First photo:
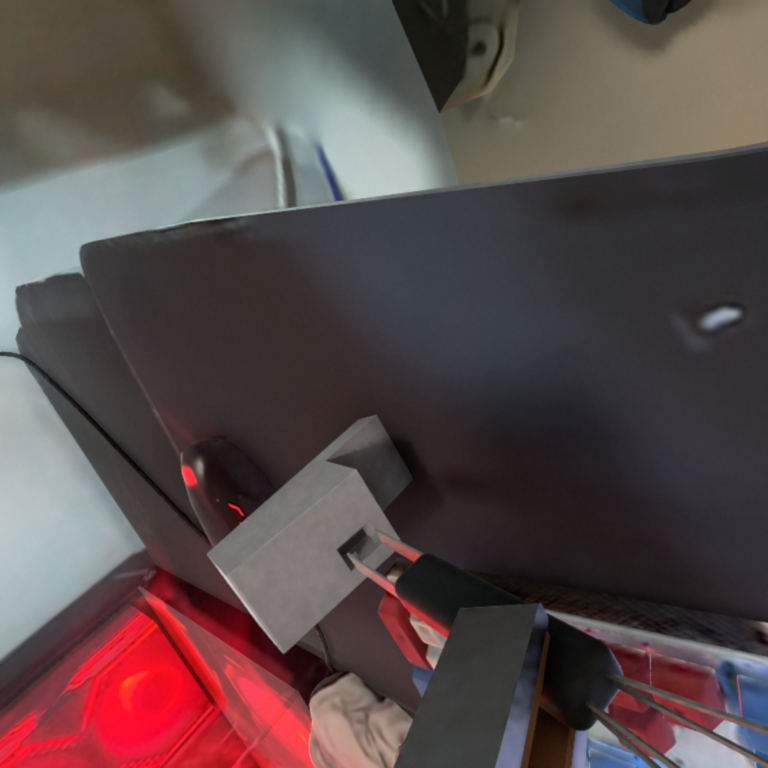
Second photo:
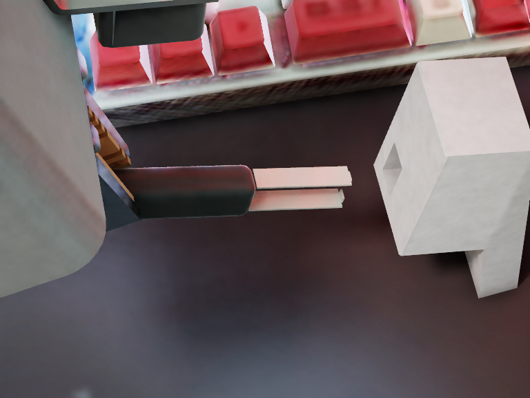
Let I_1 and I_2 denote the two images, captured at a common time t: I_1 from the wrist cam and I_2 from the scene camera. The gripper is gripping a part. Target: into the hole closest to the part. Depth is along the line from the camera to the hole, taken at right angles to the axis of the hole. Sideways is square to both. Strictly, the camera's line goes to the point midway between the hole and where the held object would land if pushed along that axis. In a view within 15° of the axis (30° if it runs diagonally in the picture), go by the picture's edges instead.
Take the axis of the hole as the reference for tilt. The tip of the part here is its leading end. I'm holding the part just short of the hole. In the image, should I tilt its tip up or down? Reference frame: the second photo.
Up

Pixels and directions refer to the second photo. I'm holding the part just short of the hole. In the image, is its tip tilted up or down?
Down

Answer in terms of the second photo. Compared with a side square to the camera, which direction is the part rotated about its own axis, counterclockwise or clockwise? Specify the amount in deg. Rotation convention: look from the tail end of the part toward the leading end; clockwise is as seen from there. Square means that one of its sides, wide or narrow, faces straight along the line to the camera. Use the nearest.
counterclockwise, 36 deg

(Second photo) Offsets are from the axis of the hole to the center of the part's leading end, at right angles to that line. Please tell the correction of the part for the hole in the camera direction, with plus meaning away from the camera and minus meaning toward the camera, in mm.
+6.0 mm

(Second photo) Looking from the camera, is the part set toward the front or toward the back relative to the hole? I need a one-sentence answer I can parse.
It is set toward the front.

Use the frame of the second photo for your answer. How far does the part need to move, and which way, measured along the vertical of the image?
3.9 mm toward the top

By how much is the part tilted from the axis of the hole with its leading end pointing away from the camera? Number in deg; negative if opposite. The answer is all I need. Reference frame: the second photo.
1
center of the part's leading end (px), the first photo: x=365, y=548
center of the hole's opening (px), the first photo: x=360, y=545
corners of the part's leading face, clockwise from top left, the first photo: x=345, y=553, x=374, y=527, x=384, y=542, x=357, y=569
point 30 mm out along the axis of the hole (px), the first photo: x=411, y=572
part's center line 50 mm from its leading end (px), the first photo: x=475, y=615
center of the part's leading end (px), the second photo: x=346, y=187
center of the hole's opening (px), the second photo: x=392, y=169
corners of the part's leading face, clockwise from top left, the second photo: x=348, y=166, x=353, y=184, x=343, y=207, x=338, y=189
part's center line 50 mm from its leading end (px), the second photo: x=163, y=193
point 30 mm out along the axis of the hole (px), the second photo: x=286, y=176
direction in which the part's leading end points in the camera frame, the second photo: [0.96, -0.03, 0.29]
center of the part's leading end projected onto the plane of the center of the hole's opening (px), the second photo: x=400, y=183
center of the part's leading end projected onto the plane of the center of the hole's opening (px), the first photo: x=342, y=536

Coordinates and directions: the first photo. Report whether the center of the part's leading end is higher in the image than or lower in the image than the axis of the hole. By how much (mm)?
higher, 0.2 mm
